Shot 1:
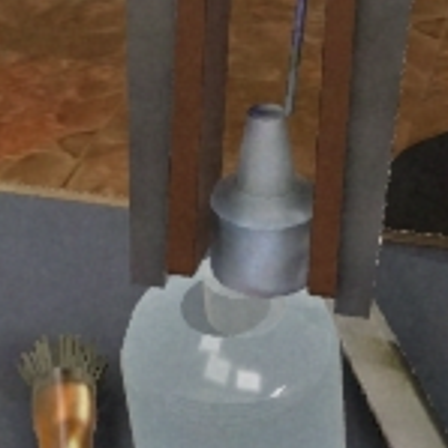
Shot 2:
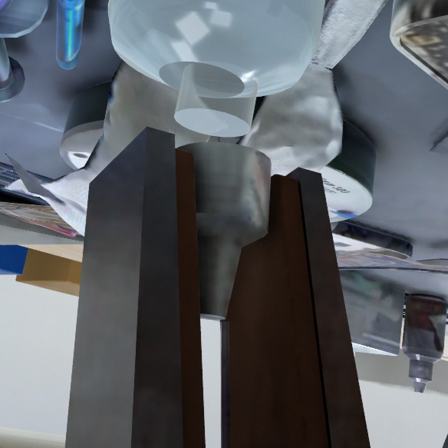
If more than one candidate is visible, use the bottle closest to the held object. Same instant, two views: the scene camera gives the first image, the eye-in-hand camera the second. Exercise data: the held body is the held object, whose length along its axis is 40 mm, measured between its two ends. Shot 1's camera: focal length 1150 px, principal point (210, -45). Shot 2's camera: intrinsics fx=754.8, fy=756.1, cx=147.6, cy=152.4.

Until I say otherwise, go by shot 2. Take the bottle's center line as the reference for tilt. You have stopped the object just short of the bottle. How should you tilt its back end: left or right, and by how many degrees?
Left, 5°

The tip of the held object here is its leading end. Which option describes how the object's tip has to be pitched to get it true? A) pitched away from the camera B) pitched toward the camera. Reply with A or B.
B

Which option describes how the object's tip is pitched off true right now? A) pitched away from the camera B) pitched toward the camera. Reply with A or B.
A

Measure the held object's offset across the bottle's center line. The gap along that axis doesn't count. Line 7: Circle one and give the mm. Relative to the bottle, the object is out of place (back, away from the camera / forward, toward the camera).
Back, away from the camera, 3.8 mm
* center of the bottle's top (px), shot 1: (241, 269)
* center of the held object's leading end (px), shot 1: (265, 262)
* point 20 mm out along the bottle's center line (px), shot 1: (230, 131)
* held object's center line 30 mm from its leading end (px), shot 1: (266, 28)
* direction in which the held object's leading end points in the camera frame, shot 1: [0.01, 0.94, 0.35]
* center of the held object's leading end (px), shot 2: (220, 160)
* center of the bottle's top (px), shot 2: (212, 123)
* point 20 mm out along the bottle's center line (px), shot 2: (183, 283)
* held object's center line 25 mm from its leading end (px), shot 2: (204, 361)
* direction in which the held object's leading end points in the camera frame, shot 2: [0.11, -0.93, 0.35]
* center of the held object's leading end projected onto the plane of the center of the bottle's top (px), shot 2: (224, 135)
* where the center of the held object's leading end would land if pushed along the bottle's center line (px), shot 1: (267, 285)

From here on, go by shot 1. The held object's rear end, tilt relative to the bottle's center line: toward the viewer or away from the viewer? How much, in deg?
away, 5 degrees

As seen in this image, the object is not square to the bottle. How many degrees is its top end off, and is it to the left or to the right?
4 degrees, to the right

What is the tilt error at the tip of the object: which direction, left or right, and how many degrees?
Left, 4°

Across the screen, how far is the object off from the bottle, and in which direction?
2.8 mm to the right

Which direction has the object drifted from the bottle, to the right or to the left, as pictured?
It has drifted to the right.
